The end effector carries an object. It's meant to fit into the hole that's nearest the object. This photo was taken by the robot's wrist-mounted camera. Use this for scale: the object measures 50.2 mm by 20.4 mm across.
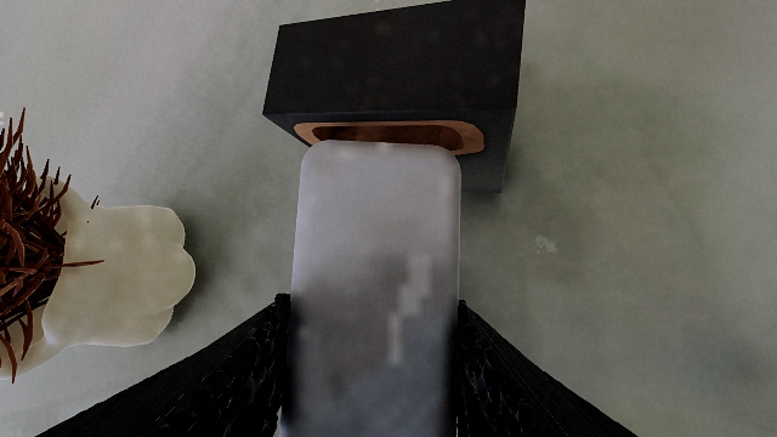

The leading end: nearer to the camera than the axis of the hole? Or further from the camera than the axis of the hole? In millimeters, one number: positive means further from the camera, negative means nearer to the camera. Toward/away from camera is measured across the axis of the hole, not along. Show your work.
Leading end at (382, 146), hole at (385, 140)
Gap along the axis ≈ 4.1 mm
Pushed straight in, it lands at (384, 134)
Its miss has a component of 6.0 px nearer to the camera
Scale that way ≈ 1.14 px/mm
Offset = 6.0 / 1.14 = 5.3 mm
So: -5.3
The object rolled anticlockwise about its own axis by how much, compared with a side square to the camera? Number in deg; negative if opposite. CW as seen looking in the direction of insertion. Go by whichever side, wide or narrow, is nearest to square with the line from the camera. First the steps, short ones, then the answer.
Across its leading end, its midline runs from (318, 143) to (446, 149)
Square to the camera, that would run from (318, 142) to (446, 149)
So it's rolled about 1° anticlockwise
So: 1
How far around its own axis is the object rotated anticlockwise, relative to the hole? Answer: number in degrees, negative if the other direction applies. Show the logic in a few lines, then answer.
Across its leading end, its midline runs from (318, 143) to (446, 149)
Matched to the hole, that would run from (326, 150) to (447, 141)
So it's rolled about 19° clockwise
So: -19
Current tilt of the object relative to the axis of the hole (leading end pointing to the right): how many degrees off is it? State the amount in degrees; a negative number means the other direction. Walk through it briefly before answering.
Leading end at (382, 146)
50 mm back along its center line: (374, 303)
If it were straight, that would be at (360, 301)
The difference has a component of 14.2 px to the right
At about 3.26 px/mm, that's 14.2 / 3.26 = 4.4 mm
Its back end leans asin(4.4 / 50) = 5° that way, so its leading end points to the left
So: -5
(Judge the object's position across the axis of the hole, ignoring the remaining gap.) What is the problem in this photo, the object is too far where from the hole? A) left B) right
A
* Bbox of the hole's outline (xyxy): [312, 125, 463, 152]
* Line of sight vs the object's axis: 70 degrees
